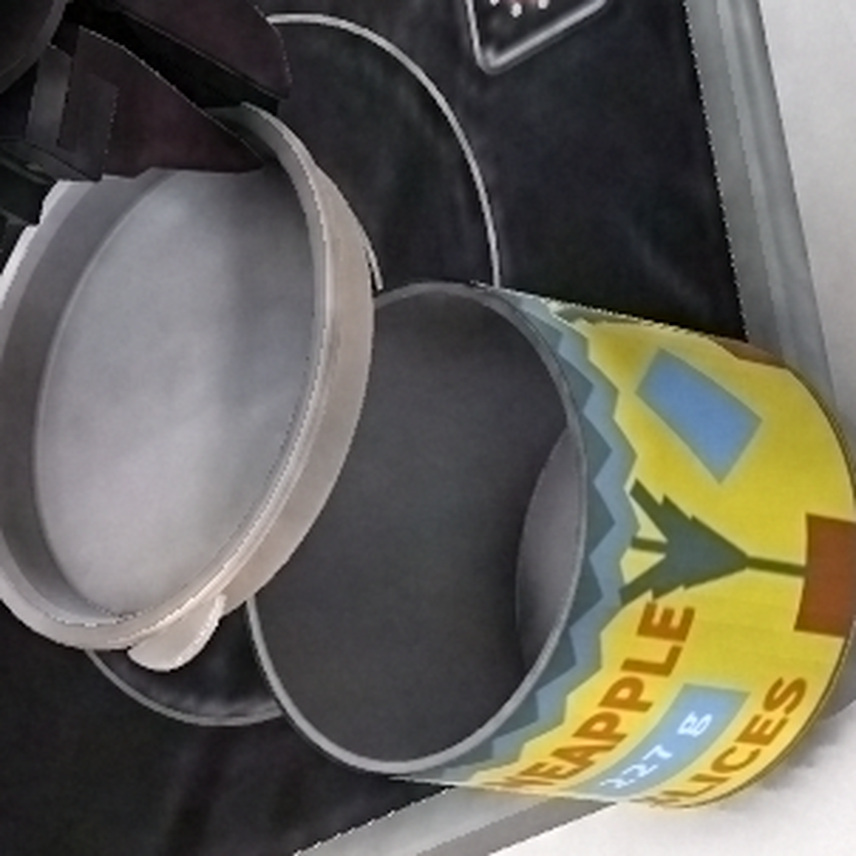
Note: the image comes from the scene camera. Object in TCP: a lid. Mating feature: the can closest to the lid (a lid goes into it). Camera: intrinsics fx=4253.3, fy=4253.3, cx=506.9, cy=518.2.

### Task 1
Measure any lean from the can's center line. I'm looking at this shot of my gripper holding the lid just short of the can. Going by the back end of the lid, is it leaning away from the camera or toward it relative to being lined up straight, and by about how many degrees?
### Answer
Away from the camera, 3°
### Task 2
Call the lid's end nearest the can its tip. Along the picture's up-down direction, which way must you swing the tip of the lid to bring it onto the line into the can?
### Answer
Upward
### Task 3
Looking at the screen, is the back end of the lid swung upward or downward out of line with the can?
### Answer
upward
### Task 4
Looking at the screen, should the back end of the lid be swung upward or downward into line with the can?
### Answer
downward
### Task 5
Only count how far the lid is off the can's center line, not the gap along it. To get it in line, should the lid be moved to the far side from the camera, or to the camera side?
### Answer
To the far side from the camera, 14 mm.
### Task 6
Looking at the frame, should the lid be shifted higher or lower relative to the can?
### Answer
Lower
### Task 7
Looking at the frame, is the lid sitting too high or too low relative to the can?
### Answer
Too high
